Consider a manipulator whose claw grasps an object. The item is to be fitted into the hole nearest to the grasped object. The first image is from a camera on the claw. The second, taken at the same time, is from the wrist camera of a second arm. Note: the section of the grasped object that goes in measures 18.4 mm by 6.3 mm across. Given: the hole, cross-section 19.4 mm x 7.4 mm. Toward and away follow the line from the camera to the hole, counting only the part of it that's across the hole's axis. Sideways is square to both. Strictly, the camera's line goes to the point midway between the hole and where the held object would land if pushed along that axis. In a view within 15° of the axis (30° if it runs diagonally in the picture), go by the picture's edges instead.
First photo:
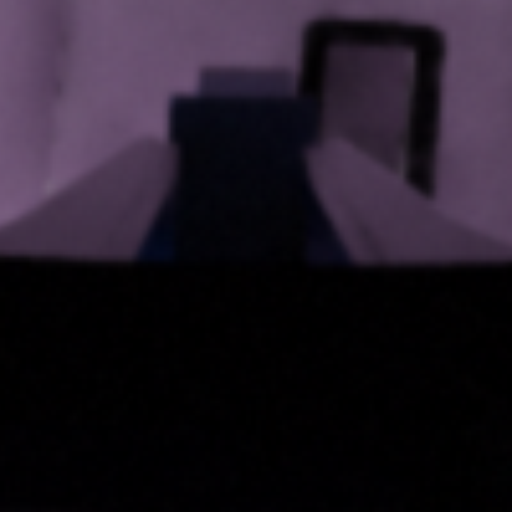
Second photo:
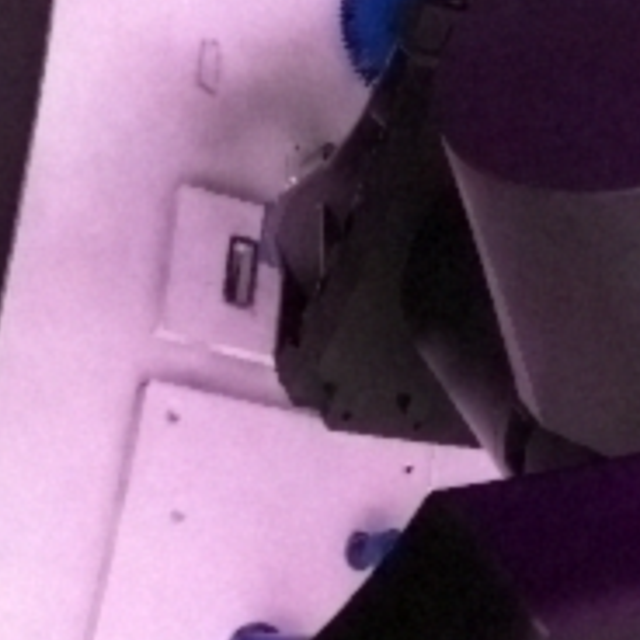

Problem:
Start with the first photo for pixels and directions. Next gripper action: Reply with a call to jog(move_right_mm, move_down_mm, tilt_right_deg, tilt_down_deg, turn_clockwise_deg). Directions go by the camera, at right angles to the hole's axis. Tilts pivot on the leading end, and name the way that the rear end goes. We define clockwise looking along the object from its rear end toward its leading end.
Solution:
jog(9.1, 0.8, 0, -13, 4)
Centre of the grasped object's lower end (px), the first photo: (245, 192)
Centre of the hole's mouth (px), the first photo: (362, 158)
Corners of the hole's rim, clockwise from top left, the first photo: (326, 41), (417, 47), (397, 273), (306, 266)
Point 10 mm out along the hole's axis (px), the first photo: (366, 168)
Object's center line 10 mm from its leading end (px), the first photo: (242, 240)
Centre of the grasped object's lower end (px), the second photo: (269, 234)
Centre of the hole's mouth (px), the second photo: (241, 271)
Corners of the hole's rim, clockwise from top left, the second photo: (234, 240), (254, 245), (247, 303), (227, 298)
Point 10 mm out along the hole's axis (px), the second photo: (255, 264)
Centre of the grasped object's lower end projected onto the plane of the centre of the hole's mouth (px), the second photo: (216, 265)
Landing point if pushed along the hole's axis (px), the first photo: (249, 149)
